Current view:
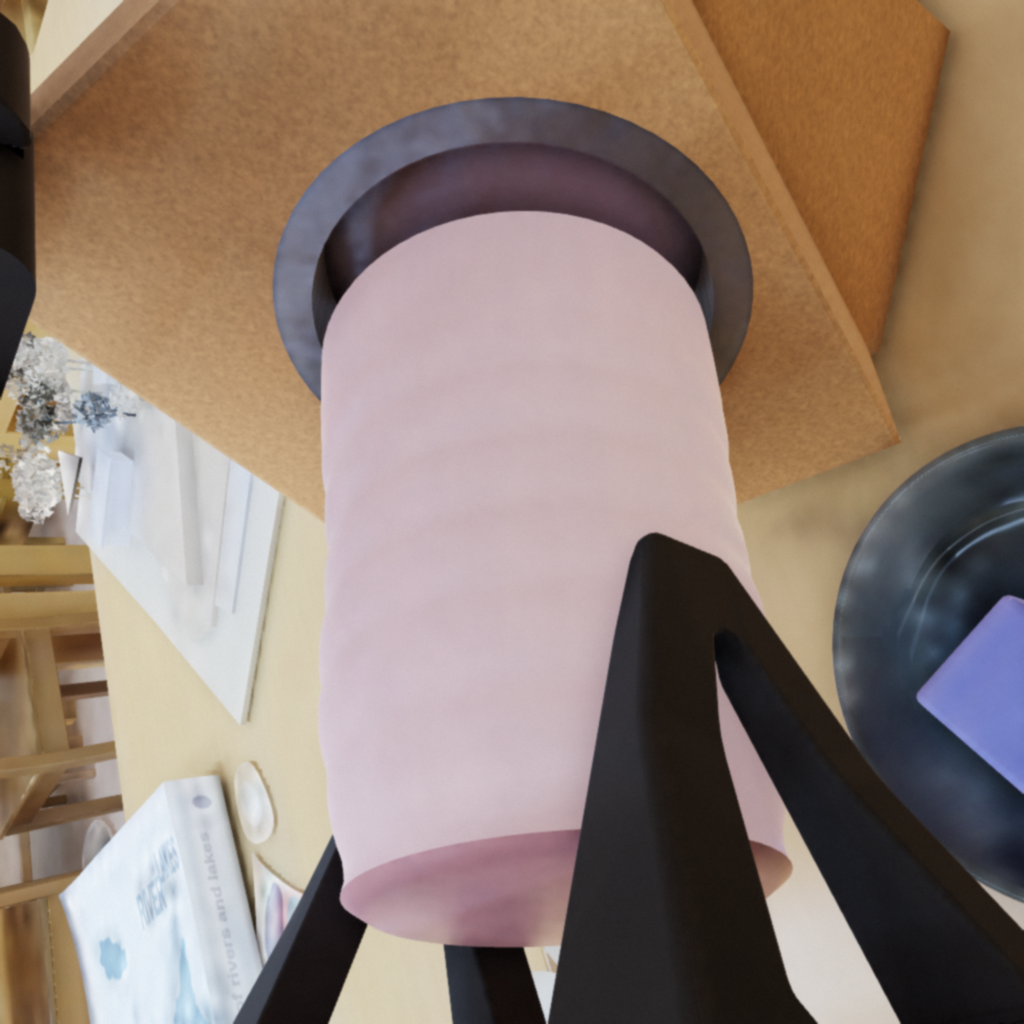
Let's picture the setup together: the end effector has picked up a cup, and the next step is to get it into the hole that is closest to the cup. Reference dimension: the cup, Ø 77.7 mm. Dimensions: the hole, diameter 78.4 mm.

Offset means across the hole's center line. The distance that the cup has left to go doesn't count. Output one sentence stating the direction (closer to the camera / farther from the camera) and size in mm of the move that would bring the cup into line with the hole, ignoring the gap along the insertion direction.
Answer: Move it 9.5 mm closer to the camera.
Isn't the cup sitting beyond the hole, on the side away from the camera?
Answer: Yes
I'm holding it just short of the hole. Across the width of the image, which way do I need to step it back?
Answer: To the left.
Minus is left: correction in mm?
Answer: -0.6 mm
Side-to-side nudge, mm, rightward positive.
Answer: -0.6 mm
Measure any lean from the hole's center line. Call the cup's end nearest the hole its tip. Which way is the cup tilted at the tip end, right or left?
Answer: Left
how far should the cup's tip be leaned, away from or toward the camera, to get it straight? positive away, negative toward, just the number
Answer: +1.7°
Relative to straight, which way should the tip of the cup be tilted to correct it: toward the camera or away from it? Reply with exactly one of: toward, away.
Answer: away
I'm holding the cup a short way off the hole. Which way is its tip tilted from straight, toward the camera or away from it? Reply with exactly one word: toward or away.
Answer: toward
